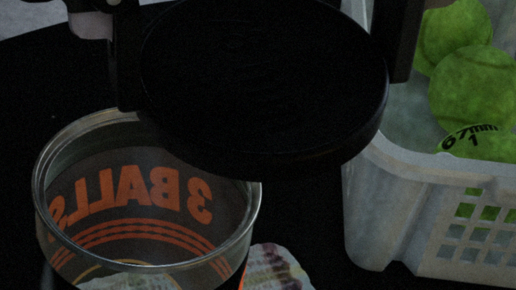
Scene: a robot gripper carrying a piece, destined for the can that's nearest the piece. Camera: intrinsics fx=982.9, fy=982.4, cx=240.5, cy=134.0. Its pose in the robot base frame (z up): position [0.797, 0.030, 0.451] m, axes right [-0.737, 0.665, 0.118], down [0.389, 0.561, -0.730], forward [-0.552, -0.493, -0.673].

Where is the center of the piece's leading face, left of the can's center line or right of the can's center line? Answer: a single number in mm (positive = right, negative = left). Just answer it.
31.2
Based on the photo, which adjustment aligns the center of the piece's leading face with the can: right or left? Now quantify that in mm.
Left, 31.2 mm
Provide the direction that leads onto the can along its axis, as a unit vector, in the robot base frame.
[0.00, 0.00, -1.00]
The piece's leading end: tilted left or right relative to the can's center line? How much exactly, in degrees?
Right, 3°
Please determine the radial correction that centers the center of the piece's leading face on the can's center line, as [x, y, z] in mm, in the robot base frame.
[28.8, -15.3, 0.0]
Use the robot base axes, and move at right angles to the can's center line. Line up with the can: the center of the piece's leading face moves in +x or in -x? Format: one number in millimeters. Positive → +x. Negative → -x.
28.8
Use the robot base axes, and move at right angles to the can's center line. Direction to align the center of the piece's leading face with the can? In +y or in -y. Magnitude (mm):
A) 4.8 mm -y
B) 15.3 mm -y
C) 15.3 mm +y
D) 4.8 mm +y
B
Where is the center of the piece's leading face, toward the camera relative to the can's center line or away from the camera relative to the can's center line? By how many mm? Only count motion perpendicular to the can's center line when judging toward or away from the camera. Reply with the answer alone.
Away, 9.7 mm
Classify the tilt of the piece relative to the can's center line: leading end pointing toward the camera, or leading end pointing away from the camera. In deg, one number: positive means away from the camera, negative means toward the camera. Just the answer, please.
4
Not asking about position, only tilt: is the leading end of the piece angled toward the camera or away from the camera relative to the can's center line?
Away
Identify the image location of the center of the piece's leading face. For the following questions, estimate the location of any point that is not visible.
[258, 87]
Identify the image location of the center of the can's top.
[148, 179]
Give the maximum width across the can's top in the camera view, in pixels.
231 px
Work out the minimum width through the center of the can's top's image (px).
164 px
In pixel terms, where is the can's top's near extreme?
[132, 268]
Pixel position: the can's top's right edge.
[262, 193]
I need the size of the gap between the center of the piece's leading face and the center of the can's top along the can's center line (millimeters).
36.7 mm
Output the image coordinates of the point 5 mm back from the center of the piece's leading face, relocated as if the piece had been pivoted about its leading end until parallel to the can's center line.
[260, 74]
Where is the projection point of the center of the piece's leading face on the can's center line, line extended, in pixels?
[154, 94]
